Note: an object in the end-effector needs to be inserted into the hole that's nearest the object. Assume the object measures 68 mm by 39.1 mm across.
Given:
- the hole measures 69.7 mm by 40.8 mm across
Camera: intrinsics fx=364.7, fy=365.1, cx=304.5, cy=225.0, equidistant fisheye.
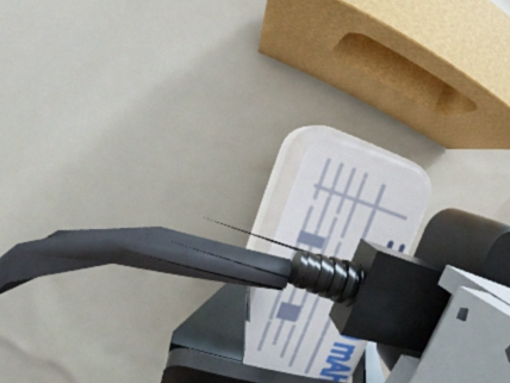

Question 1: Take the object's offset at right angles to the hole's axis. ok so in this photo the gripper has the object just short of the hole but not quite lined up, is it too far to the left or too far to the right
too far to the left

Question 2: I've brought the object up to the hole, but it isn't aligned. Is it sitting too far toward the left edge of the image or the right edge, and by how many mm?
The left edge, 4 mm

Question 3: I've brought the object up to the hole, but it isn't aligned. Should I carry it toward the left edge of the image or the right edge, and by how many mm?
The right edge, 4 mm

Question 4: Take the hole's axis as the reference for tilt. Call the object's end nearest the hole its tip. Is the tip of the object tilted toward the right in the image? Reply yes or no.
no

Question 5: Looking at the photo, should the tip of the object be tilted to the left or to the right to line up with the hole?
To the right.

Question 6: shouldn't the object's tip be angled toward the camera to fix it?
no
